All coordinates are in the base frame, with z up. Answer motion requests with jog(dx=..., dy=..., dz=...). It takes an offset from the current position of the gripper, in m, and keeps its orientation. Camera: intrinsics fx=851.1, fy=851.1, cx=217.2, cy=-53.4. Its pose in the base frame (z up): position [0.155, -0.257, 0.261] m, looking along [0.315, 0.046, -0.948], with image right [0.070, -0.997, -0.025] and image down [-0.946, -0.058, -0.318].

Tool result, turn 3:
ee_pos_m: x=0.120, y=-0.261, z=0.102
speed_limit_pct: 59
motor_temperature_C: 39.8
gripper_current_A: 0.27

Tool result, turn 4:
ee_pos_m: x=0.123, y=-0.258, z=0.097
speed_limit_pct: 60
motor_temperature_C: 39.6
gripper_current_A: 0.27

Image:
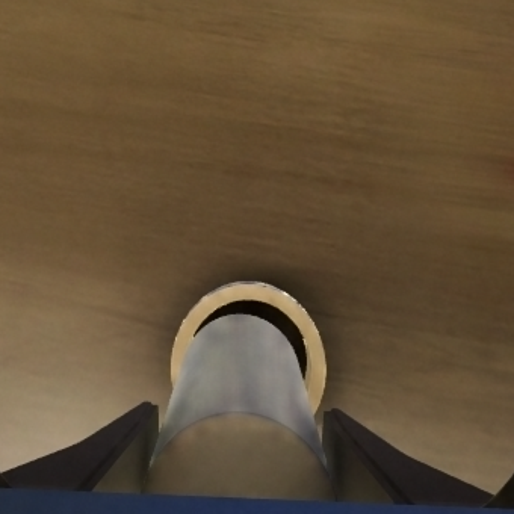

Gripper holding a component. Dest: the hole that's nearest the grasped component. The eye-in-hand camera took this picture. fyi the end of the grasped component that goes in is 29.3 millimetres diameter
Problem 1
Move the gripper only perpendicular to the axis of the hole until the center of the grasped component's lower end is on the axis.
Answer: jog(dx=0.001, dy=-0.002, dz=0.000)

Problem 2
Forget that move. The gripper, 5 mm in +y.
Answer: jog(dx=0.000, dy=0.005, dz=0.000)

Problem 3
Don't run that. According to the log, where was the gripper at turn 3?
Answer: x=0.120, y=-0.261, z=0.102
